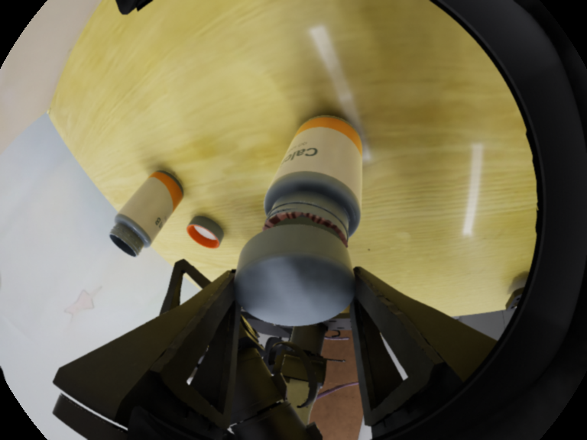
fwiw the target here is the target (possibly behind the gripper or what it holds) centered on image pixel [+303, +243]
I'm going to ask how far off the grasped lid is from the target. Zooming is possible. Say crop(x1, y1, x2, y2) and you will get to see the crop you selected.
crop(230, 150, 410, 330)
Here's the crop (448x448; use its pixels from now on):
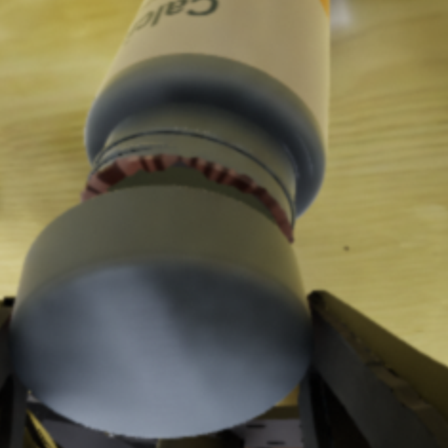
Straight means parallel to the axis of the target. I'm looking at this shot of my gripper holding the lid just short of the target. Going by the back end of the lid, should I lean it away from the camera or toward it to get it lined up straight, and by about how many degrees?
Away from the camera, 15°
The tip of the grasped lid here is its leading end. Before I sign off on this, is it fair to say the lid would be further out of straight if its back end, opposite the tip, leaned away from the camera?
No
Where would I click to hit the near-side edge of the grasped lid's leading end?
[180, 184]
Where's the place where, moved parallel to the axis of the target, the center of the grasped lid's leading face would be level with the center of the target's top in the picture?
[174, 247]
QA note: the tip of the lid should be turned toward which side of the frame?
Right
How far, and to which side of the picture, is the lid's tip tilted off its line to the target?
12° to the left
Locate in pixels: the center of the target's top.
[183, 234]
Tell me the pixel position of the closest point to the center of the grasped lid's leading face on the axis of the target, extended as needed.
[170, 285]
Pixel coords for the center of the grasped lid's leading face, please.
[160, 296]
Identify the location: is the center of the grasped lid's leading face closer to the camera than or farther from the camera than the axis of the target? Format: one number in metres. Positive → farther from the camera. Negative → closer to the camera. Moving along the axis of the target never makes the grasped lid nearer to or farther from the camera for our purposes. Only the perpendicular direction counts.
0.005
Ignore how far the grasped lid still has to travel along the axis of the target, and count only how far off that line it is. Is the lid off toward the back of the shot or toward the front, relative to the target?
Toward the back
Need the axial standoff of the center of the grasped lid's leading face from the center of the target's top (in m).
0.011 m
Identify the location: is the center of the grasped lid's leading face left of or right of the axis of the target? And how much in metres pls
Left, 0.001 m
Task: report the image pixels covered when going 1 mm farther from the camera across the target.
3.1
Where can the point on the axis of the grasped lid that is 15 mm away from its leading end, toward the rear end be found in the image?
[161, 363]
